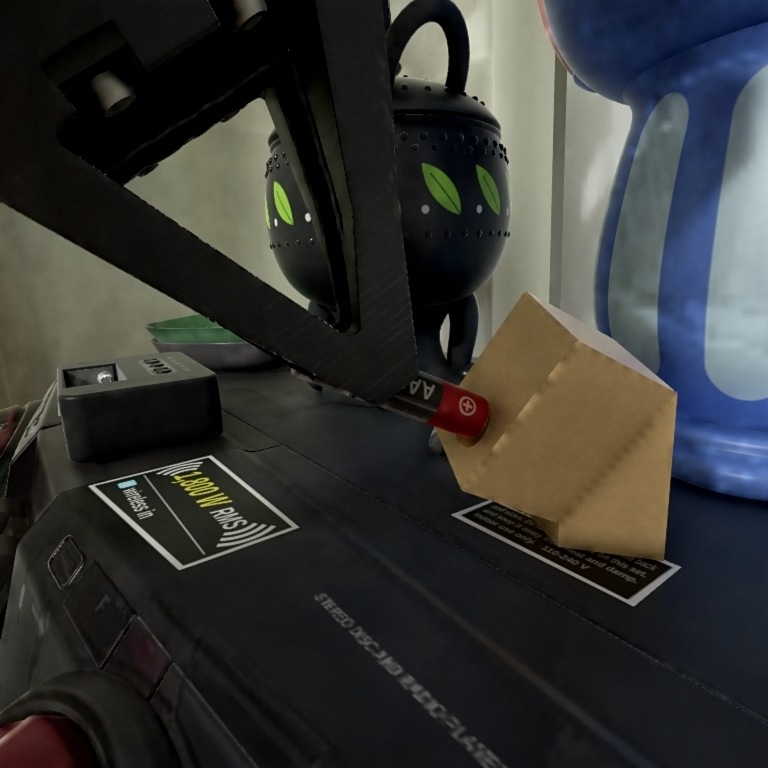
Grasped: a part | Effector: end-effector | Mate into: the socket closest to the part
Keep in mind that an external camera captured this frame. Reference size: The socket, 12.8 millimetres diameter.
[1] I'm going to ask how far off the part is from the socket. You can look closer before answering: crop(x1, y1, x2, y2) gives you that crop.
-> crop(350, 340, 520, 510)
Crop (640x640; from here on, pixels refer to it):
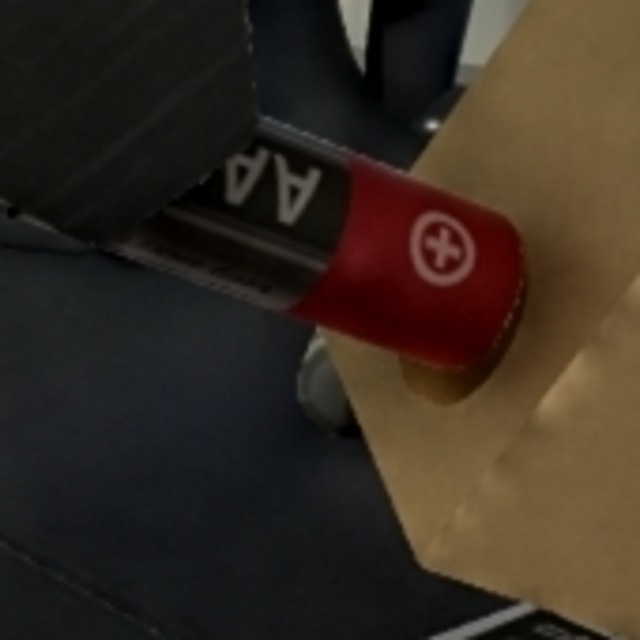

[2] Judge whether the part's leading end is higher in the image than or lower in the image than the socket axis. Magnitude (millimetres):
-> higher, 1.3 mm

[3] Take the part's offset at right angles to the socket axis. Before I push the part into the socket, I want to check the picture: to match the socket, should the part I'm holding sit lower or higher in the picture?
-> lower

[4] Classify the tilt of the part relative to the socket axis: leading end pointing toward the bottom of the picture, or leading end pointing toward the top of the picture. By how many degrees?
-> up, 1.4°

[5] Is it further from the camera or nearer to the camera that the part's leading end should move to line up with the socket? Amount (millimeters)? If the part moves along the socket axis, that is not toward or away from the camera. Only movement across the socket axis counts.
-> further, 3.5 mm

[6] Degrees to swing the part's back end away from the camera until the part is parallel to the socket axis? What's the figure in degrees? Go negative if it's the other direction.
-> -0.7

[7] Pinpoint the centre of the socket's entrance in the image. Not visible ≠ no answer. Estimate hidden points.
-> x=461, y=309

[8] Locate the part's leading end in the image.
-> x=490, y=298

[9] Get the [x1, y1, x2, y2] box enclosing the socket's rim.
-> [399, 213, 528, 407]

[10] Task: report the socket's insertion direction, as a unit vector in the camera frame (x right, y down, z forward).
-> [0.85, 0.35, 0.39]

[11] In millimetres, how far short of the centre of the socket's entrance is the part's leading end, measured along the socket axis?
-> 0.6 mm

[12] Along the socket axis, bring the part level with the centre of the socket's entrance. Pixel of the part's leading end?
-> x=498, y=301
